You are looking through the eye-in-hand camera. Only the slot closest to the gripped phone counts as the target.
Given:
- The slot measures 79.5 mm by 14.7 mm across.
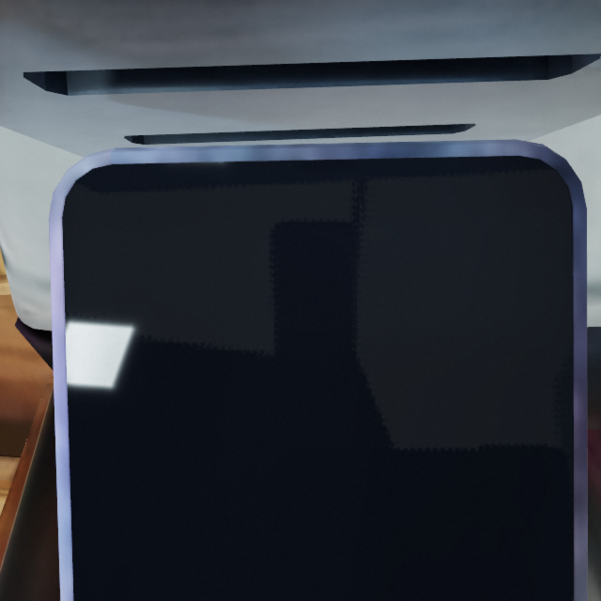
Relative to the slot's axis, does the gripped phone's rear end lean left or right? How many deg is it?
1° left
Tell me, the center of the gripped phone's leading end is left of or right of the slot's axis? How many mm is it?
0.3 mm left
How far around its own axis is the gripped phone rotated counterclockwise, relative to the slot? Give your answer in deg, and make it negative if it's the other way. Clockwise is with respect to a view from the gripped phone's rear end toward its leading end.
3
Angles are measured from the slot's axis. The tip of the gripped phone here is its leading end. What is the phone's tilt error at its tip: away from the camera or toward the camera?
The tip is off by 4° away from the camera.
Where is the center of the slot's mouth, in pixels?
(313, 76)
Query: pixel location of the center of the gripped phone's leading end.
(314, 148)
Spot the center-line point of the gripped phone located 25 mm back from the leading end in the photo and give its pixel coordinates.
(317, 317)
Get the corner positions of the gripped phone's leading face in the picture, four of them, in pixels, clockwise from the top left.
(75, 145), (556, 135), (528, 151), (102, 160)
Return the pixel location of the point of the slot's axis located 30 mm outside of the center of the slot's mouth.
(320, 282)
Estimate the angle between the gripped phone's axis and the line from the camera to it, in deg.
79
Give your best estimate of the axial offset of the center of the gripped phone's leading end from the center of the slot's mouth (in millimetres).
10.2
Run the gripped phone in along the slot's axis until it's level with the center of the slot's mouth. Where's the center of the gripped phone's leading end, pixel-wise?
(311, 77)
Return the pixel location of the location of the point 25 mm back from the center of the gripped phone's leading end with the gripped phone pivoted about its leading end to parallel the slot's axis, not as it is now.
(320, 315)
